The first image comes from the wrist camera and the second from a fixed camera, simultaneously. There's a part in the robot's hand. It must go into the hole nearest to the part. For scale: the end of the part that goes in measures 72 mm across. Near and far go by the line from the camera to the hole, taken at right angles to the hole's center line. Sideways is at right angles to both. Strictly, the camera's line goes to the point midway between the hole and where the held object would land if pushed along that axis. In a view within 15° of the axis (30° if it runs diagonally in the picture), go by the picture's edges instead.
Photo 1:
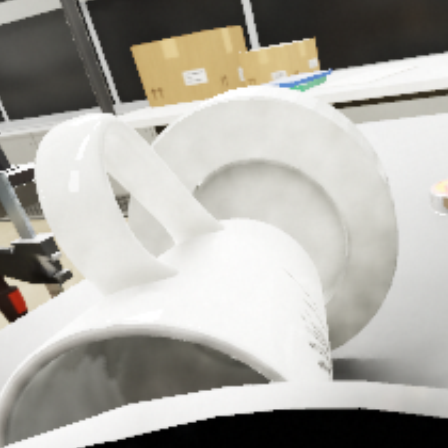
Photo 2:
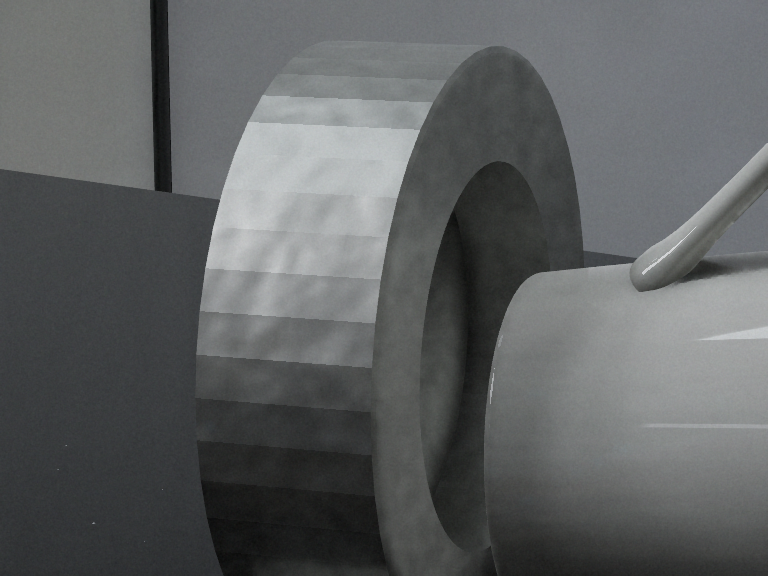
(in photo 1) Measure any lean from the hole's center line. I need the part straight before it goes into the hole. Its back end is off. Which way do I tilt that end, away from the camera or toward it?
Away from the camera.
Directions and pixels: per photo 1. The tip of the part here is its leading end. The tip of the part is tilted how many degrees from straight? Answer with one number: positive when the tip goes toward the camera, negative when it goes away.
-4°
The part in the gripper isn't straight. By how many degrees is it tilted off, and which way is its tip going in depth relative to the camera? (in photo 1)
4°, tip away from the camera
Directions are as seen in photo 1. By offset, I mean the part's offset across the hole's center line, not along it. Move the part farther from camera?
No
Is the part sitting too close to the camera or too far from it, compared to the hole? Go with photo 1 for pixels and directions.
Too far
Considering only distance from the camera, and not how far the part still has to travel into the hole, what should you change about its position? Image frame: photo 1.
Move it closer to the camera
